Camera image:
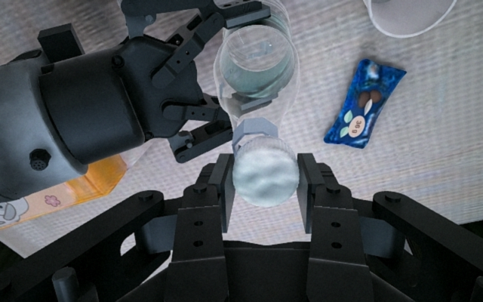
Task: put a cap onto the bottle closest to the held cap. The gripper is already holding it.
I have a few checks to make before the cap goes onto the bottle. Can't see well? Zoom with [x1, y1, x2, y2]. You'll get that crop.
[210, 100, 320, 210]
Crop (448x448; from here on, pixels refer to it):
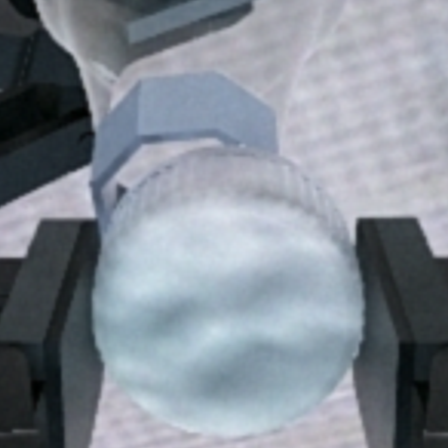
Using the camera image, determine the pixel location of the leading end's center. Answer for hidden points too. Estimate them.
(226, 263)
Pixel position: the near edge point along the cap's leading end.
(227, 144)
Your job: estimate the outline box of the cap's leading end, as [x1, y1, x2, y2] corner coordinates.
[102, 144, 352, 374]
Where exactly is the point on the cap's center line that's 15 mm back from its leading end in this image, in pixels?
(227, 314)
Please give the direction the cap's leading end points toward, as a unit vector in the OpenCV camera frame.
[0.07, -0.36, 0.93]
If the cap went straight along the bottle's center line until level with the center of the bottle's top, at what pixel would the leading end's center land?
(226, 222)
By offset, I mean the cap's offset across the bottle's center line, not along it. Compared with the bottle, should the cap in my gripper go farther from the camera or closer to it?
It should go closer to the camera.
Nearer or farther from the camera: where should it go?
nearer
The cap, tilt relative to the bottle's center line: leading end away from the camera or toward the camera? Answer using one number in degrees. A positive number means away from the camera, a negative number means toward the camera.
17
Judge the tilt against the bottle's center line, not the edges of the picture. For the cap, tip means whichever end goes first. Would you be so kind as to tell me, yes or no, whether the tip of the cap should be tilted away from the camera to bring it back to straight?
No
